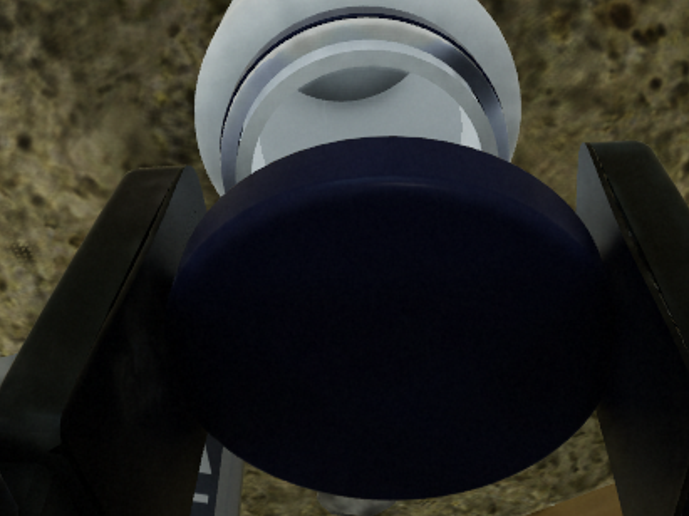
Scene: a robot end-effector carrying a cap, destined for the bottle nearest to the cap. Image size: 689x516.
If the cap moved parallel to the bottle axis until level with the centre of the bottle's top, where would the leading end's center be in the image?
(368, 178)
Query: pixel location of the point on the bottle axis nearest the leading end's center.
(391, 323)
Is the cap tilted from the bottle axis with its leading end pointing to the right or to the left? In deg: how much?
7 degrees right
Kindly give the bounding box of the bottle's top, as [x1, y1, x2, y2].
[234, 48, 499, 292]
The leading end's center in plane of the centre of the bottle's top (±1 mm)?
No
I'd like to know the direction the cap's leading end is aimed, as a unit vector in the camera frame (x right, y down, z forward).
[-0.01, -0.60, 0.80]
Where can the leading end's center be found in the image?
(391, 323)
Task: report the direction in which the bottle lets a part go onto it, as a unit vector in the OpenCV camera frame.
[-0.10, -0.46, 0.88]
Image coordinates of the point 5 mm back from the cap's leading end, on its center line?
(391, 364)
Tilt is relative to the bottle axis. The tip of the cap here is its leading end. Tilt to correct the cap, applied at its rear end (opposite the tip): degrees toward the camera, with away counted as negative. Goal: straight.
8°
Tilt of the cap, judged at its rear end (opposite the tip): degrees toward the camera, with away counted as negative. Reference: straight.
-8°
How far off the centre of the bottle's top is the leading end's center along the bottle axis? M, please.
0.0316 m
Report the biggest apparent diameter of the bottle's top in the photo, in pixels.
265
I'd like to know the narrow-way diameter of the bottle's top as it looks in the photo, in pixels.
240
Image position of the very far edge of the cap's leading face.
(415, 453)
